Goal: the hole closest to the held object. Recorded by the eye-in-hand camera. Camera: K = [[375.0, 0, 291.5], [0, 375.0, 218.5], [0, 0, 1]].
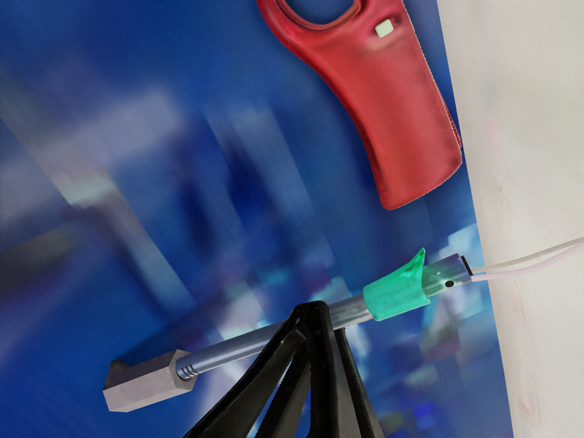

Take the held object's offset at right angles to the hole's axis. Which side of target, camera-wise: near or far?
Near.
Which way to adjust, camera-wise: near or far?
Far.
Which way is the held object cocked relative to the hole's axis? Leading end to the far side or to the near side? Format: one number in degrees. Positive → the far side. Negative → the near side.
-0.1
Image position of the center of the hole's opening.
[184, 369]
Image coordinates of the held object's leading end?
[182, 368]
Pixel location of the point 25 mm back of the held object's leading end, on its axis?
[224, 353]
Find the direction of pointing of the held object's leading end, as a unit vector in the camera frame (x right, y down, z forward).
[-0.85, 0.41, 0.35]
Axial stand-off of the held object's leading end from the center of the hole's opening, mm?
2.9 mm
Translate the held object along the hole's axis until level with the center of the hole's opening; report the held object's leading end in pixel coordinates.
[177, 370]
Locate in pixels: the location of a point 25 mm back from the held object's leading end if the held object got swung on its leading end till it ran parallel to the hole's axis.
[223, 353]
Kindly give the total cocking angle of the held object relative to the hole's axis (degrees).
0.2
